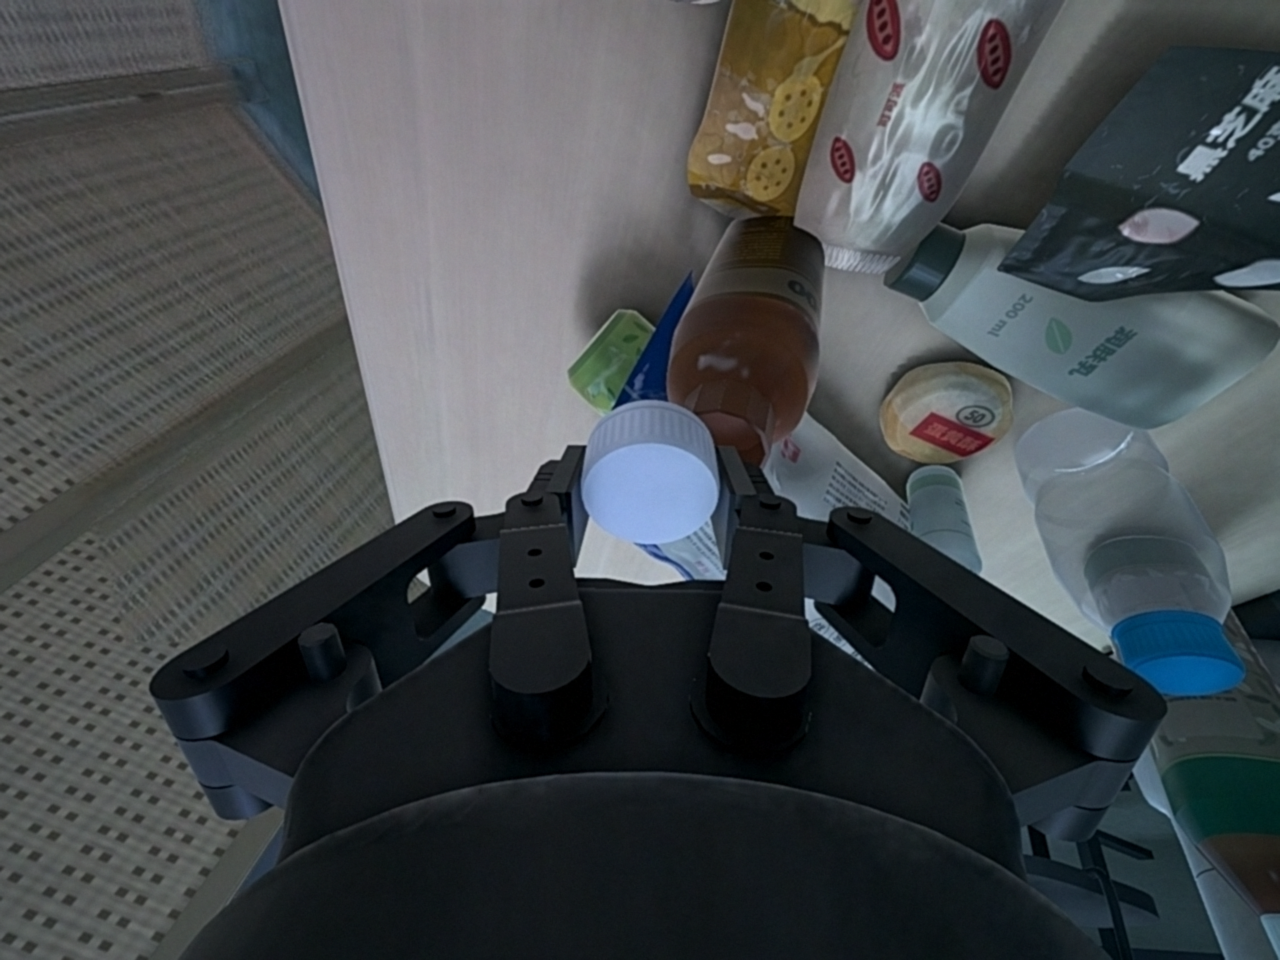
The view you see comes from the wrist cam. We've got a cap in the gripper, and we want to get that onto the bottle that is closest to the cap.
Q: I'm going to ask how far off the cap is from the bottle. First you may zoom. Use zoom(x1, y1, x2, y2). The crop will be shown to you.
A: zoom(410, 250, 770, 610)
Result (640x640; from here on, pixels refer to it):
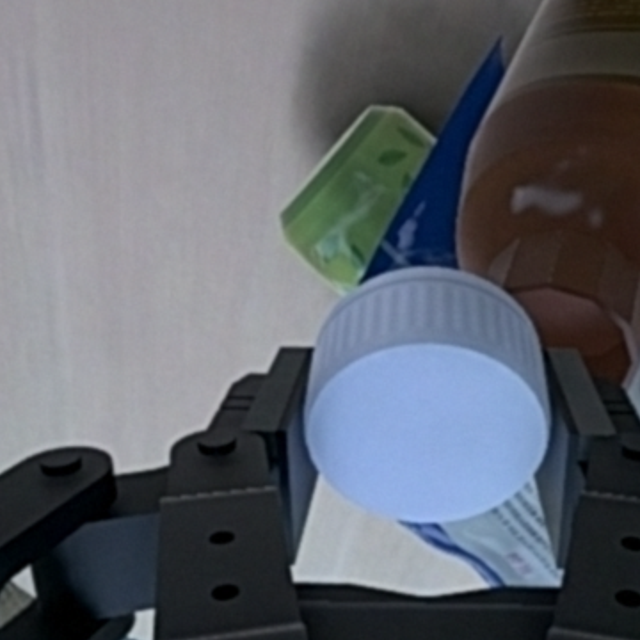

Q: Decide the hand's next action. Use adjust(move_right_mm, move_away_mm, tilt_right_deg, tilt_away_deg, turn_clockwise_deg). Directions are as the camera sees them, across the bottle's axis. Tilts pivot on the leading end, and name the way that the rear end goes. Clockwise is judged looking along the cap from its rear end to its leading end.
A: adjust(20.4, 4.7, -14, 9, 0)

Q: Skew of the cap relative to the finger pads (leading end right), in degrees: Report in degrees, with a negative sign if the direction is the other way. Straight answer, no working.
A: 0
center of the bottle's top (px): x=549, y=354
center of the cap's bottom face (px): x=427, y=360
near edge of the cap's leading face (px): x=450, y=264
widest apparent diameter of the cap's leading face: 224 px
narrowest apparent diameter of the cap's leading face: 180 px
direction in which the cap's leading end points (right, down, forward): [0.02, -0.64, 0.77]
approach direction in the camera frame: [0.29, -0.68, 0.67]
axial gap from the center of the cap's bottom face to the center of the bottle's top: 17 mm
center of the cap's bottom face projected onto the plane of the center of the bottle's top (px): x=451, y=301
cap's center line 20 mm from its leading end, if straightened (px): x=392, y=442
